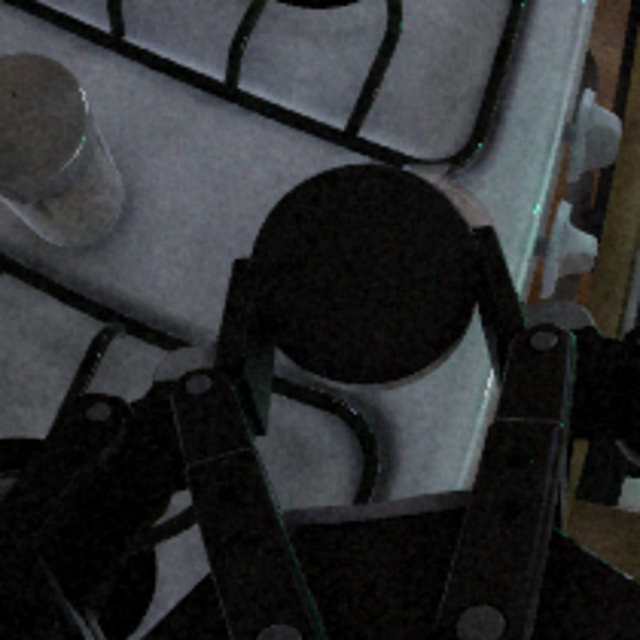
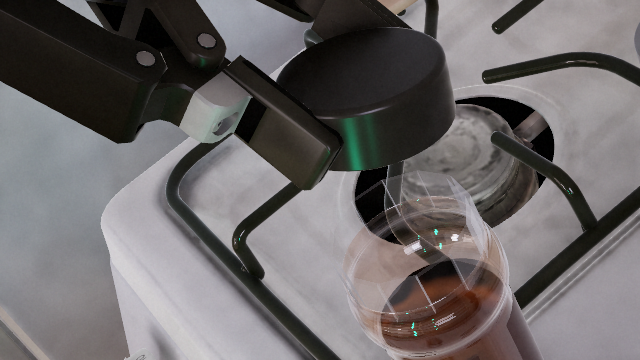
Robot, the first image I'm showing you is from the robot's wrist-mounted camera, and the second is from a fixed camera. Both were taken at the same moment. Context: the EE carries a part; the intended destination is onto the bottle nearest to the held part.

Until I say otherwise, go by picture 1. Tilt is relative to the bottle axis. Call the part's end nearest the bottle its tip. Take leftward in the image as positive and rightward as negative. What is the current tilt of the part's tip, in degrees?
-12.7°
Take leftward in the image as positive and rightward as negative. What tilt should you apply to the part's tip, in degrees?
12.7°
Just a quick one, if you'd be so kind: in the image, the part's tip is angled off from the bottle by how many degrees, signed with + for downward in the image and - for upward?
+3.2°
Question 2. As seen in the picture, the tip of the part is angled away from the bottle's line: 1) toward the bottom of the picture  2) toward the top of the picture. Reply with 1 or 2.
1
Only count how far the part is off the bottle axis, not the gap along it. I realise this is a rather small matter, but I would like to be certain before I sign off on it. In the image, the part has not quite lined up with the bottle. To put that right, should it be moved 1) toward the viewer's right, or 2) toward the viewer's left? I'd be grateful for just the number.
1
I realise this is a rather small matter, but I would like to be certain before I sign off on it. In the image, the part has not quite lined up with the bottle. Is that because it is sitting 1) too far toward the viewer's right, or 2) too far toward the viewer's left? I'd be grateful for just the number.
2
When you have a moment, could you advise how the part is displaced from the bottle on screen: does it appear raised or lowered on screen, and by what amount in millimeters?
Lowered, 16.1 mm
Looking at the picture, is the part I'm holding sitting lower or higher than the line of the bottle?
lower
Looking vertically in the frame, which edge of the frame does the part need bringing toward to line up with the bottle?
The top edge
